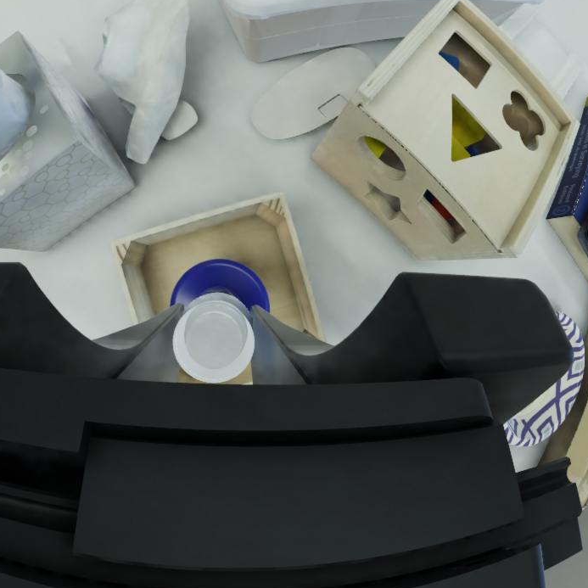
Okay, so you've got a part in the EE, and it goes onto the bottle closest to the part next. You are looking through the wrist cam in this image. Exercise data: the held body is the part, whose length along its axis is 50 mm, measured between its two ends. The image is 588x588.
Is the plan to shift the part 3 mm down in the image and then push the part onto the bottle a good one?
Not yet. That move goes the wrong way. Swing the part's rear end 4.2 degrees down in the image, pivoting on its leading end. Shift the part 3 mm up in the image. Then push it straight on.

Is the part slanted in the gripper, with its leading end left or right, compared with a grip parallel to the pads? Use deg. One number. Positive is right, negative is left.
+0.5

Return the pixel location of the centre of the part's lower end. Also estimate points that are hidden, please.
(217, 327)

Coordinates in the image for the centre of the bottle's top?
(217, 314)

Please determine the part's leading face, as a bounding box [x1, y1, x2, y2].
[182, 292, 252, 362]

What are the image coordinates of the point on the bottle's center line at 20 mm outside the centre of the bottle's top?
(215, 320)

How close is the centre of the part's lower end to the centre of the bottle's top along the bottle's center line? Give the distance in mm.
Hard to tell from nearly end-on: roughly 14 to 32 mm. A side view would help.

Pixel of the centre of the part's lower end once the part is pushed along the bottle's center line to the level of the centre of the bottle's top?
(218, 320)

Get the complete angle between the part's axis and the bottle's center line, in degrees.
4.4
